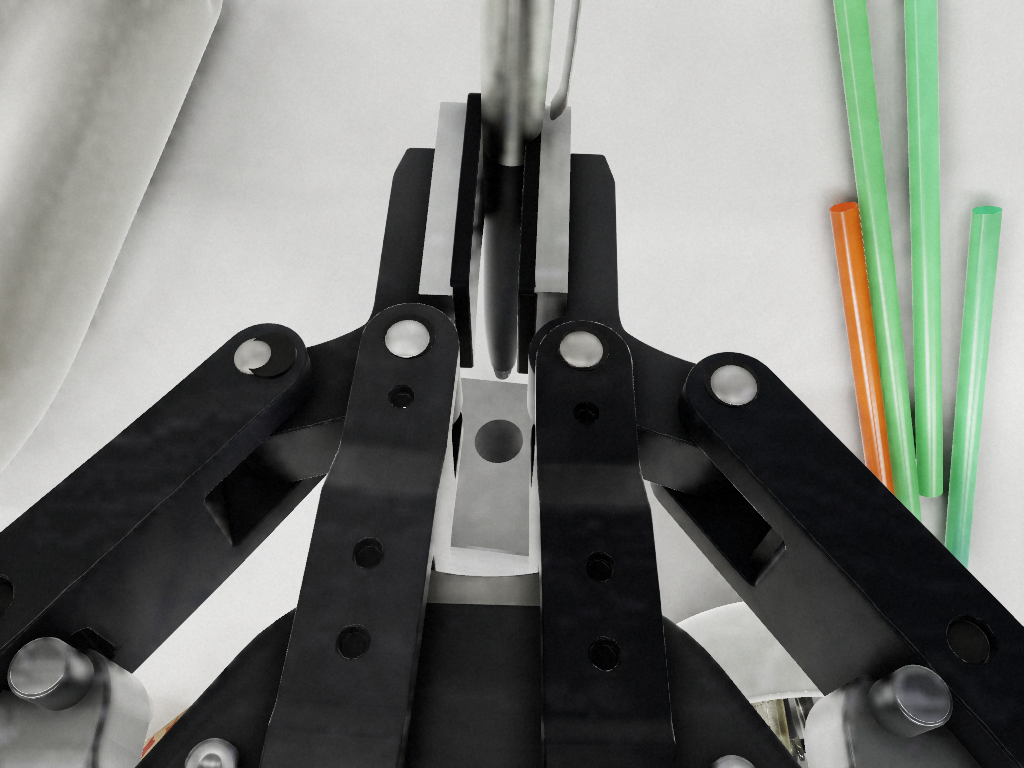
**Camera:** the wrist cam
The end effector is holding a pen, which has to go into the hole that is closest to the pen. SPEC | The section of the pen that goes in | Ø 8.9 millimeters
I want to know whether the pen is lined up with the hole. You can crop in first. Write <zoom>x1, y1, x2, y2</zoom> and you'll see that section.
<zoom>400, 330, 610, 540</zoom>
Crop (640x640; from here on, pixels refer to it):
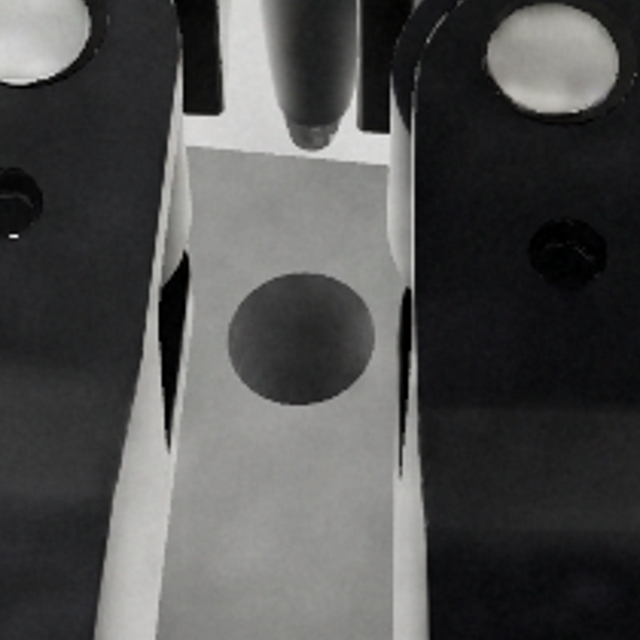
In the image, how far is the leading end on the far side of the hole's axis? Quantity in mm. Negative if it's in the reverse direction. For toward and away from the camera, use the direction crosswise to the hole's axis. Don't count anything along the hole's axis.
5.8
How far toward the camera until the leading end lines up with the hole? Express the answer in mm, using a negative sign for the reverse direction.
5.8
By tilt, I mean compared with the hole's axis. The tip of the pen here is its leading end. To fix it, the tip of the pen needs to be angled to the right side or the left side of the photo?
It needs to be angled to the right side.
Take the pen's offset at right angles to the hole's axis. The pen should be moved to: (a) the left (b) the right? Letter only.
a
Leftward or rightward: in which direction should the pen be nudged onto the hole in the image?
Leftward
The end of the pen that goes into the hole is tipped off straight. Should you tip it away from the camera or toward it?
toward
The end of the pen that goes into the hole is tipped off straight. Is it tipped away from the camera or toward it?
away
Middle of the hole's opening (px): [301, 338]
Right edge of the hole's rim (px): [374, 325]
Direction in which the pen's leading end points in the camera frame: [-0.03, 0.45, 0.89]
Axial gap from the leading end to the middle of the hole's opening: 22.0 mm
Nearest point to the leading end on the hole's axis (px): [276, 207]
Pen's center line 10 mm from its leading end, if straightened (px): [301, 64]
